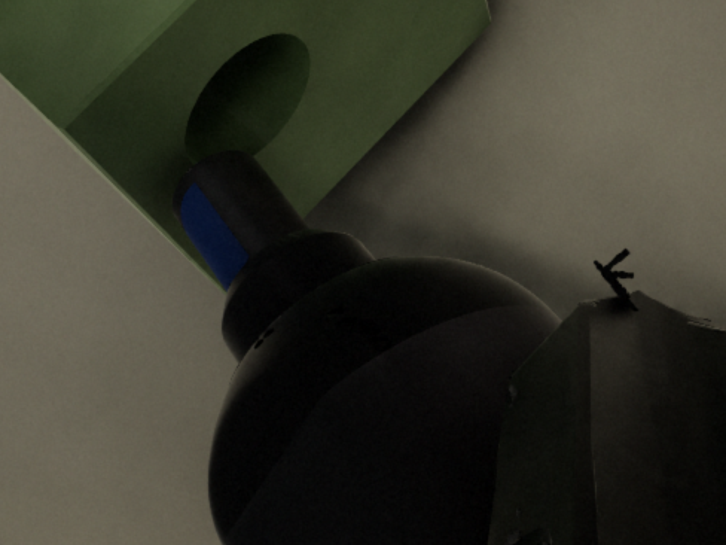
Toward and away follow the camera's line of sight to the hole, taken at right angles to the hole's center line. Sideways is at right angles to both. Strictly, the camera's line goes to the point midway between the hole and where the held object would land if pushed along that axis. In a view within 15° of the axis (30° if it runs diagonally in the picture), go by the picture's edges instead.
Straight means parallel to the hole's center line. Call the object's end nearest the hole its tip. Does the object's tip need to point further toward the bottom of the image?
Yes

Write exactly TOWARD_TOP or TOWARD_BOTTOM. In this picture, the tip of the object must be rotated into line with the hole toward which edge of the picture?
TOWARD_BOTTOM

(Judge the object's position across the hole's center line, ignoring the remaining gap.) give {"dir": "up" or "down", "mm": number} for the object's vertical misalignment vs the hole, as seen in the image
{"dir": "down", "mm": 9.0}

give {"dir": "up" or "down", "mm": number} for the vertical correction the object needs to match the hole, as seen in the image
{"dir": "up", "mm": 9.0}

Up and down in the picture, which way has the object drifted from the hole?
Down

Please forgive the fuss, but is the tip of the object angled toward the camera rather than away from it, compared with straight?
No
